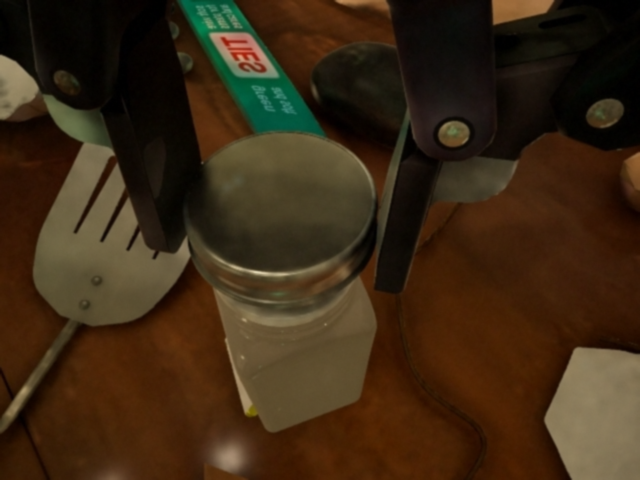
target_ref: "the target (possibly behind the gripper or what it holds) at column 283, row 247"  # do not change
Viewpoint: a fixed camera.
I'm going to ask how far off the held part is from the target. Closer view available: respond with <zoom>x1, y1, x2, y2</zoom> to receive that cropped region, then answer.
<zoom>150, 70, 490, 410</zoom>
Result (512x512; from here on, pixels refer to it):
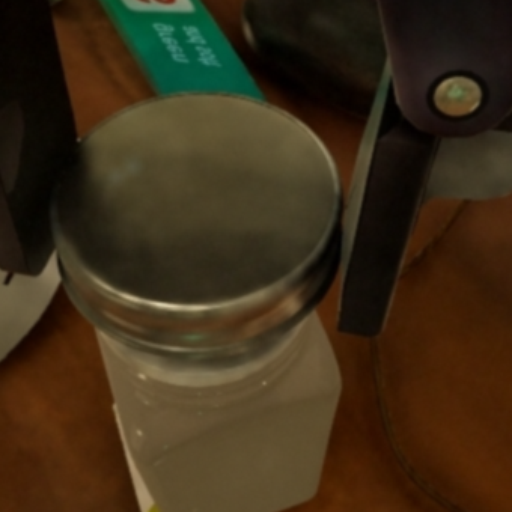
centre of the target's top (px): (201, 267)
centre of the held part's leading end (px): (200, 235)
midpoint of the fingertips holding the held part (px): (196, 265)
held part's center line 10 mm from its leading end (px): (196, 193)
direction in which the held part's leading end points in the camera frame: [0.00, 0.59, 0.81]
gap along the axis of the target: 10.3 mm
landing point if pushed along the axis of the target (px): (204, 269)
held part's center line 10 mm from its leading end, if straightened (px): (196, 196)
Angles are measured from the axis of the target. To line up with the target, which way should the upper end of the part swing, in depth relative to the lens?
Toward the lens
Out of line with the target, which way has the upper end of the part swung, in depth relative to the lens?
Away from the lens
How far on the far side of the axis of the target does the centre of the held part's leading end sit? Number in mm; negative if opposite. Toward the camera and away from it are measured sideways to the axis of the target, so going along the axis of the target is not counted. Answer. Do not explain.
-0.5
